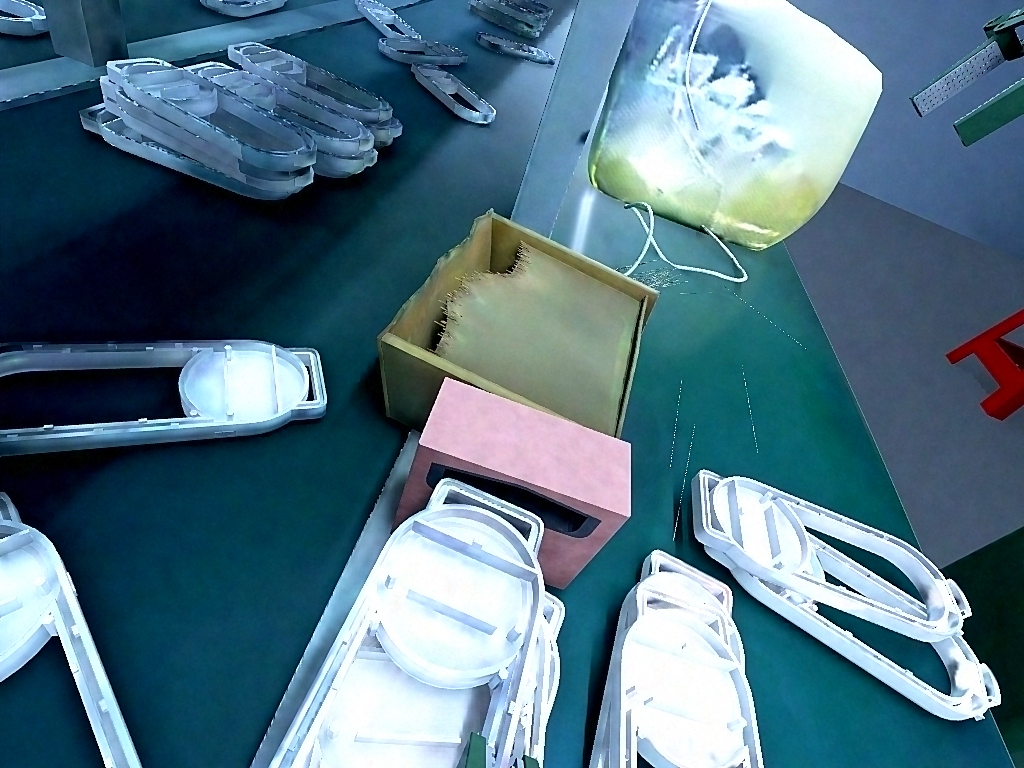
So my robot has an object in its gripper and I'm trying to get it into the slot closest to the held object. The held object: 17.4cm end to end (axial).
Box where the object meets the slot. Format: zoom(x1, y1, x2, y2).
zoom(190, 218, 740, 768)
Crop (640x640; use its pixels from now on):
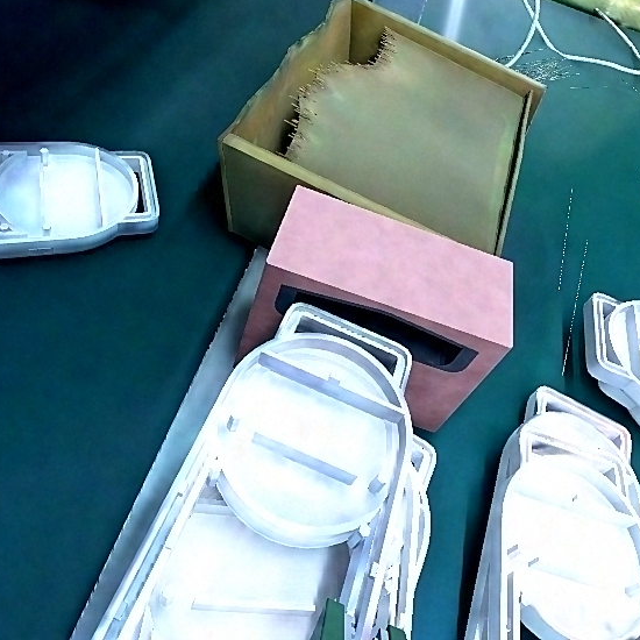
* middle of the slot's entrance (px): [376, 328]
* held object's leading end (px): [350, 331]
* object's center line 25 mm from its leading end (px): [329, 389]
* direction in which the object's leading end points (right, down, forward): [0.26, -0.61, 0.75]
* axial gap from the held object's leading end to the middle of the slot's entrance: 0.0032 m
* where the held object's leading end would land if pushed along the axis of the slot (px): [352, 324]
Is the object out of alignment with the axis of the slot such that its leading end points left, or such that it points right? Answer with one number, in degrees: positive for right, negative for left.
6
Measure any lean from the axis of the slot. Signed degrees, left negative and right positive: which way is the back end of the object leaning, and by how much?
-6°
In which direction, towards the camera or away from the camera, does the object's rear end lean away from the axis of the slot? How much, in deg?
1° towards
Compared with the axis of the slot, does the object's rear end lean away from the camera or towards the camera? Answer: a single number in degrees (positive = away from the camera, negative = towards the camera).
-1
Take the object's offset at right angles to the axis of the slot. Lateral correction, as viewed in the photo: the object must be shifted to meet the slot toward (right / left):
Right
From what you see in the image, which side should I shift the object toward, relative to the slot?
The right
